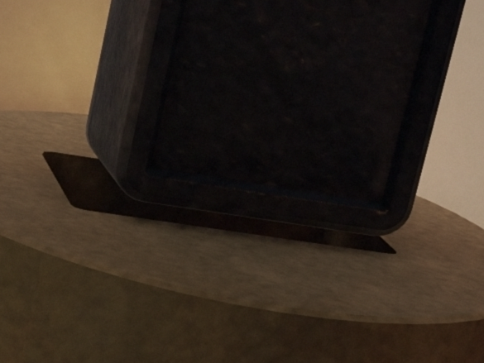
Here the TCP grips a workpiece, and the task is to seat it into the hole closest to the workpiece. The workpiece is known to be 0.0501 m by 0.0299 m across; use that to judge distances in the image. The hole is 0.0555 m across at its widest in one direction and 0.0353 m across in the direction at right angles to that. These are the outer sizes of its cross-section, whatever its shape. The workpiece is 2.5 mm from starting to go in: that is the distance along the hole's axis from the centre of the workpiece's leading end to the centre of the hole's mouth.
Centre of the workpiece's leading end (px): [238, 197]
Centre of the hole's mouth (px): [214, 200]
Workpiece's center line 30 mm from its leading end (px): [278, 20]
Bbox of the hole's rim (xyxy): [39, 149, 400, 255]
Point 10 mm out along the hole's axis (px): [227, 144]
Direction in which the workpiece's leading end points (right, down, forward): [-0.20, 0.94, 0.29]
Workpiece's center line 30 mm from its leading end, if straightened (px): [279, 20]
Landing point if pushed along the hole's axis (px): [235, 211]
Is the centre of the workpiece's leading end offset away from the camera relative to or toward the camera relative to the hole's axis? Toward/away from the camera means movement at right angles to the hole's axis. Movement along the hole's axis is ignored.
Toward
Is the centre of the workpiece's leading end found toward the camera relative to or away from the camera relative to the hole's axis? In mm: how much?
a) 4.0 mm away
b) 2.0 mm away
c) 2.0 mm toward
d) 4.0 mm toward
d
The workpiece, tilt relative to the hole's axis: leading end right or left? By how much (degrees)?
0°
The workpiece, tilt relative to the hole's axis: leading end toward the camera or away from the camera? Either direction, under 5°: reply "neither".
neither
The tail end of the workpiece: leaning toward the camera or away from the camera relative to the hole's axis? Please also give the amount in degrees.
Away, 1°
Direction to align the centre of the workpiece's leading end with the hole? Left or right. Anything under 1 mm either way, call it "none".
Left
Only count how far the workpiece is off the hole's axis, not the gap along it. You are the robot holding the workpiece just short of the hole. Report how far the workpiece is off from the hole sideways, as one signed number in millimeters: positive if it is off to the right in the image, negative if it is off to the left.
+3.8 mm
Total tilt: 1°
